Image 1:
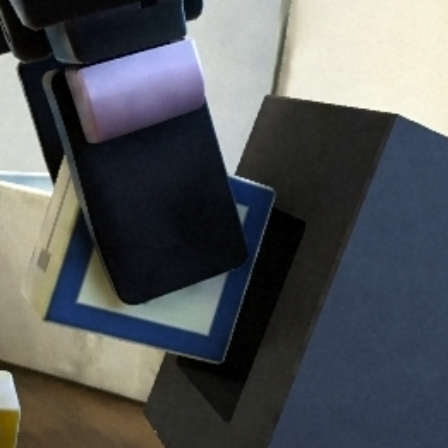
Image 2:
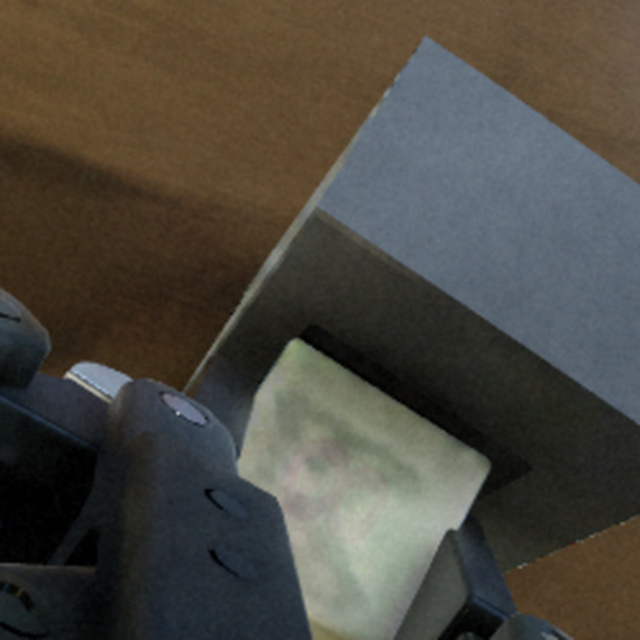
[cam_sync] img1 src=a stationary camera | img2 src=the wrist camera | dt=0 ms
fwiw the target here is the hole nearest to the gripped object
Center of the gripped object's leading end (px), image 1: (224, 267)
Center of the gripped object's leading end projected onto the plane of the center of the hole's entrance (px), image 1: (240, 272)
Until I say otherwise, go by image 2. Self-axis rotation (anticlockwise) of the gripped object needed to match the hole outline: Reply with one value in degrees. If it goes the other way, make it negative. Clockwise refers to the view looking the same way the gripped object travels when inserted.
-4.8
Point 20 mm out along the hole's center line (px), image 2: (310, 556)
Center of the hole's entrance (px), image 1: (235, 299)
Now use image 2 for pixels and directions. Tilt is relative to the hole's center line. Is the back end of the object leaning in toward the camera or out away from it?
away
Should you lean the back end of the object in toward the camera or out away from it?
toward
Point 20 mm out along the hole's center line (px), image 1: (128, 265)
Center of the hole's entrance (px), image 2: (373, 438)
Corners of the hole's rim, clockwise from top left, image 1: (240, 192), (307, 222), (228, 426), (174, 363)
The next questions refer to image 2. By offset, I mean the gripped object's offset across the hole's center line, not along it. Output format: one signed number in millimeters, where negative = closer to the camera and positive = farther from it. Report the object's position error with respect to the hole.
-4.9
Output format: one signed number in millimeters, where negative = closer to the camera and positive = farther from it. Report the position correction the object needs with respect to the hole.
4.9
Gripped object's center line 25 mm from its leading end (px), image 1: (87, 226)
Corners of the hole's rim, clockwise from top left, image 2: (312, 320), (536, 468), (421, 531), (233, 410)
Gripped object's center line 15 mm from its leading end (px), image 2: (308, 525)
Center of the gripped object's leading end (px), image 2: (361, 435)
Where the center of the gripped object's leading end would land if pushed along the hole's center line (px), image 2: (370, 418)
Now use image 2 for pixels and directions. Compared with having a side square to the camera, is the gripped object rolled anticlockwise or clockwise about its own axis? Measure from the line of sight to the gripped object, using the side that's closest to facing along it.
Clockwise
